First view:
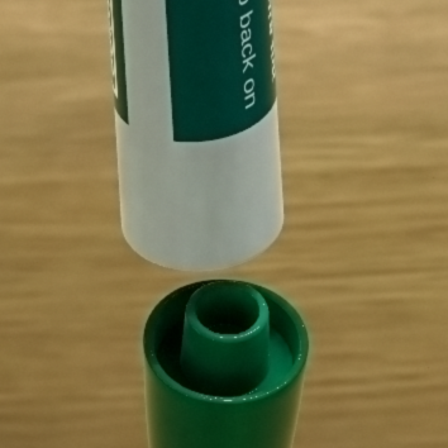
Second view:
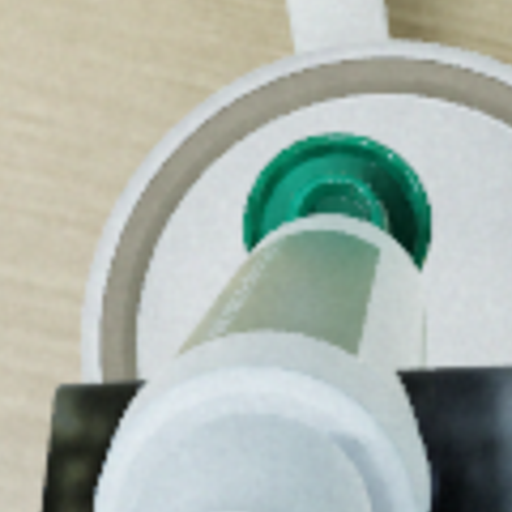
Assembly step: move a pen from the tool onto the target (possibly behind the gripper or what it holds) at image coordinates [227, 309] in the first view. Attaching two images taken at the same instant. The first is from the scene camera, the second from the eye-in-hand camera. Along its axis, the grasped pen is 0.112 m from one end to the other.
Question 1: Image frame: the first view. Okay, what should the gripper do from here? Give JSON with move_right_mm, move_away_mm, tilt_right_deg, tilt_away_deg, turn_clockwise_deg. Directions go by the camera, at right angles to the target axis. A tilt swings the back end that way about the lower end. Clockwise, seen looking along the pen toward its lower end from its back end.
{"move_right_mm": 3.2, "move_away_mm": -8.7, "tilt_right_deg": 5, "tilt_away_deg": -11, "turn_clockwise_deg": 0}
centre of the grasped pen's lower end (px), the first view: [202, 224]
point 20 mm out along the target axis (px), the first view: [233, 187]
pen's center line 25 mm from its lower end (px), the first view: [191, 41]
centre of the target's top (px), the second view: [334, 218]
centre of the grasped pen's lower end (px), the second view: [328, 311]
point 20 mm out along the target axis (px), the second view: [324, 187]
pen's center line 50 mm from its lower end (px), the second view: [301, 394]
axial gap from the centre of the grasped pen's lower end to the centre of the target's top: 4 mm
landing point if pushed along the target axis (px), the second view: [331, 315]
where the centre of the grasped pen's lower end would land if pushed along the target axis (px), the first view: [201, 250]
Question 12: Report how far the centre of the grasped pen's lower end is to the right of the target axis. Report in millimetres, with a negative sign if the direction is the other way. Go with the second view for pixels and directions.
0
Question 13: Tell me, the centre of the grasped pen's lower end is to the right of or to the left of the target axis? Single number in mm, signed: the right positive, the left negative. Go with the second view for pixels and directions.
0
